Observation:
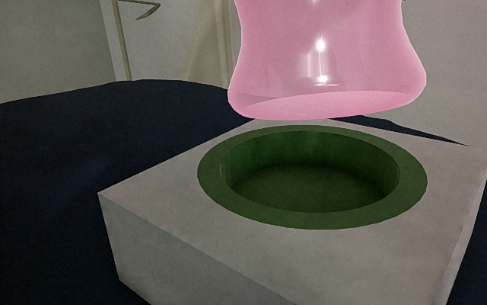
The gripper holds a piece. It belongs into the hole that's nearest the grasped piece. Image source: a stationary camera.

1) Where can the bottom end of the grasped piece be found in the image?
(321, 103)

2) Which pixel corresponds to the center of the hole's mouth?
(306, 162)

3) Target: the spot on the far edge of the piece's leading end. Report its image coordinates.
(322, 92)

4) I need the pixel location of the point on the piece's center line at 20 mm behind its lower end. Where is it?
(318, 46)

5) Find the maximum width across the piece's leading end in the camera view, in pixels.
184 px

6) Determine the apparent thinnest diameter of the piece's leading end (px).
27 px

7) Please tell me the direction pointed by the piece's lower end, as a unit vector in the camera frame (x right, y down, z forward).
[0.11, 0.96, 0.26]

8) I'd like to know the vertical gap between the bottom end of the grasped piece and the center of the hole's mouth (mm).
25.3 mm

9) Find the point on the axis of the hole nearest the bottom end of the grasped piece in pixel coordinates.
(308, 102)

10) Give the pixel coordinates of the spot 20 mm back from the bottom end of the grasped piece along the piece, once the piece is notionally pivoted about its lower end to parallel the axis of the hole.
(324, 47)

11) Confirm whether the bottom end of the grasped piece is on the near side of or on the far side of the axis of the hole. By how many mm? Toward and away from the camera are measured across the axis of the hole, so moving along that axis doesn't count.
near side, 0.9 mm

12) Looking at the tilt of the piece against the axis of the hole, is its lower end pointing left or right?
right

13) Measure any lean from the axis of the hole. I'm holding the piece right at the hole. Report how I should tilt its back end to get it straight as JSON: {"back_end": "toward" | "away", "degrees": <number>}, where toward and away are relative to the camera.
{"back_end": "toward", "degrees": 9}
